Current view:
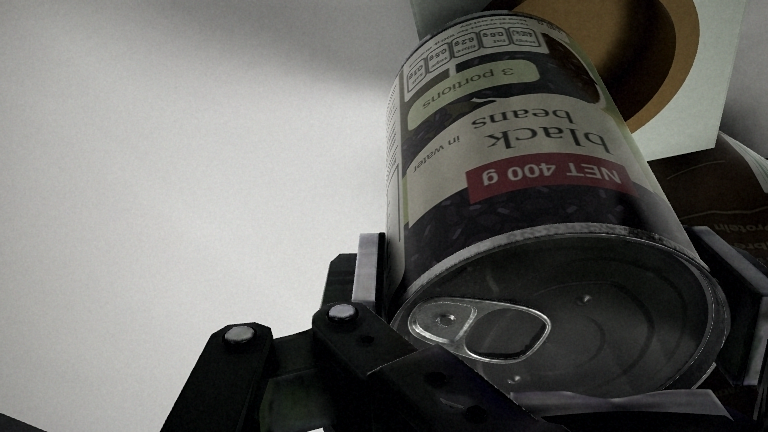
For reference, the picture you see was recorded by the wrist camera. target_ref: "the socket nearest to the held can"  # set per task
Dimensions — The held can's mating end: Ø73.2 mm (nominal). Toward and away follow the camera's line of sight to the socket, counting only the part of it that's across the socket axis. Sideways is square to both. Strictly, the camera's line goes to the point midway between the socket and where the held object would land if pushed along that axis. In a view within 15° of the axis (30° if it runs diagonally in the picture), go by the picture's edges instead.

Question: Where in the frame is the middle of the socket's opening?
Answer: (569, 74)
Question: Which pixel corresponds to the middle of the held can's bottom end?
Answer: (489, 109)
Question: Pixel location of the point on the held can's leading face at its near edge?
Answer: (455, 19)
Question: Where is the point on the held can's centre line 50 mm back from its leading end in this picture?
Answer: (511, 197)
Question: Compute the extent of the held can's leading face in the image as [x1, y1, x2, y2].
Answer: [387, 9, 593, 189]
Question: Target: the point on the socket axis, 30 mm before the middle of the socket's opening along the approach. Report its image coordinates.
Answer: (591, 129)
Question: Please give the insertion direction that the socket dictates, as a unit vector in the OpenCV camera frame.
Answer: [-0.05, -0.77, 0.64]
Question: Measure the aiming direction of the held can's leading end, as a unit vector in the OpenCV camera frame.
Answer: [0.00, -0.65, 0.76]
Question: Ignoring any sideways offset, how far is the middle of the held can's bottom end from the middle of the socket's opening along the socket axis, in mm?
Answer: 15.9 mm
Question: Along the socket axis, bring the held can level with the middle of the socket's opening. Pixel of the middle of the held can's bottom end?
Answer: (482, 81)
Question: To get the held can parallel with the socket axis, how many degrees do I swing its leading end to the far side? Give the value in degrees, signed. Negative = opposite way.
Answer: -10
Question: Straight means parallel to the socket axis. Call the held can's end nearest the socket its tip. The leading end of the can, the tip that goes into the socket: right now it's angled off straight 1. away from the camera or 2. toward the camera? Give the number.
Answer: 1
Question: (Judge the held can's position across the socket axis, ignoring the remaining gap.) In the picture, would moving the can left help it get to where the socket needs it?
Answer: No
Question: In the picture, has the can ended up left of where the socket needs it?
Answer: Yes
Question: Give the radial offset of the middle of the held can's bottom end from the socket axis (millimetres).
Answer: 32.3 mm
